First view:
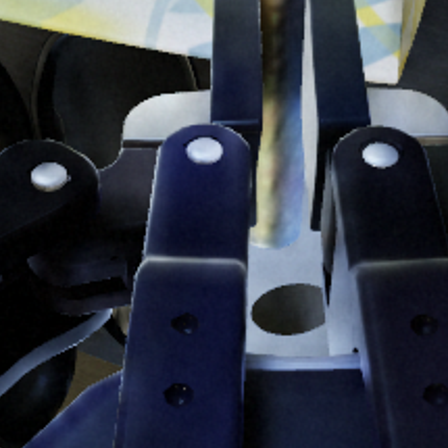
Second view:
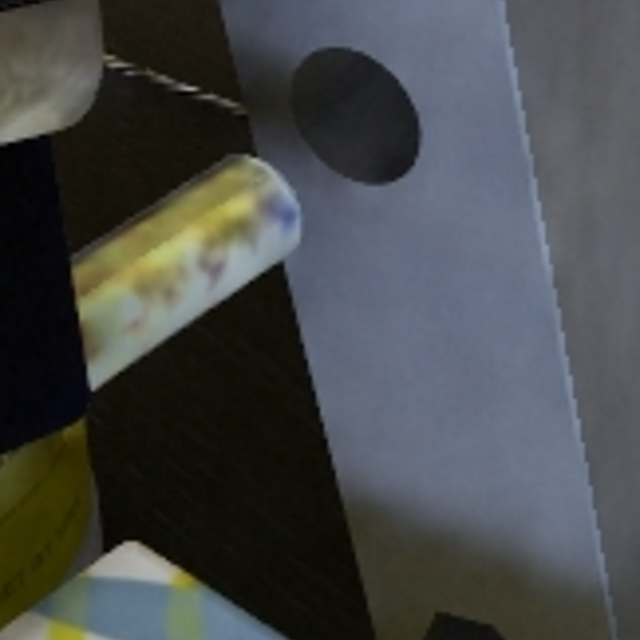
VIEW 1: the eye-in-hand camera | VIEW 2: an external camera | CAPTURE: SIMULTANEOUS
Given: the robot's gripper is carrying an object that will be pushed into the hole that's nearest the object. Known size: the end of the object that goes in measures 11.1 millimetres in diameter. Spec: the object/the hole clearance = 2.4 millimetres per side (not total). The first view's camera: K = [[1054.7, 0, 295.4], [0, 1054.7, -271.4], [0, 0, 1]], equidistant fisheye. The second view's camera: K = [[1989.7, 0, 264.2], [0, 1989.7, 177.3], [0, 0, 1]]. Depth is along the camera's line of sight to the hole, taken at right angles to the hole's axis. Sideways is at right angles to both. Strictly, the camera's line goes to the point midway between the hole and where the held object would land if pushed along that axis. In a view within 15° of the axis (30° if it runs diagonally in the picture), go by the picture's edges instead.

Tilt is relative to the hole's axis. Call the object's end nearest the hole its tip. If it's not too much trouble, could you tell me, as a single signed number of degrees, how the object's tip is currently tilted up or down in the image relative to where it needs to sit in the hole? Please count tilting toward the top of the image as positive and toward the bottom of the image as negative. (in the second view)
-6°
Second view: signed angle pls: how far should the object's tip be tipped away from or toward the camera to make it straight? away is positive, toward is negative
+8°
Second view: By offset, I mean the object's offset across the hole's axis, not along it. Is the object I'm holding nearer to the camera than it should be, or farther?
It's nearer than it should be.
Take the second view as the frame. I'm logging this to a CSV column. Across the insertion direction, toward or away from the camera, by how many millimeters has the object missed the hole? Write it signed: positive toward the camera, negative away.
1.6
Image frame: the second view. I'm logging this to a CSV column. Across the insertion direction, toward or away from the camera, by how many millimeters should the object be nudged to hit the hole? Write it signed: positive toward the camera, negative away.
-1.6
